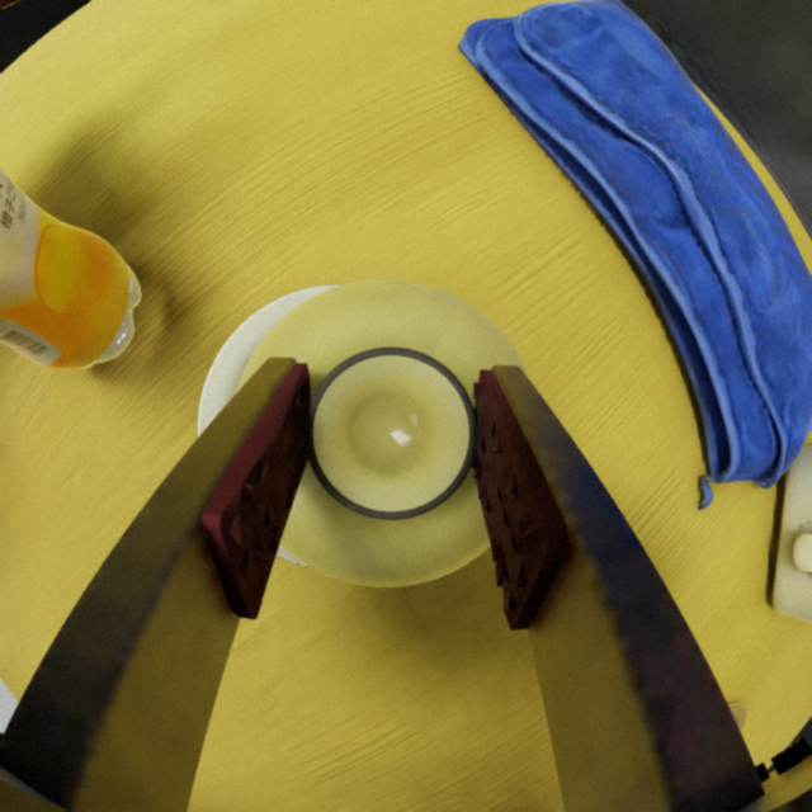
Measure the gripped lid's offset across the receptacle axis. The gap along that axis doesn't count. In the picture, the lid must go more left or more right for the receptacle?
More left
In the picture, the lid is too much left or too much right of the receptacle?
Too much right
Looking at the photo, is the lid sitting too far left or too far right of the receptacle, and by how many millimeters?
Too far right, 14.9 mm
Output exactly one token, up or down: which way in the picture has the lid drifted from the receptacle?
down
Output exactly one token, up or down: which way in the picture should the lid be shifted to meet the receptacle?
up
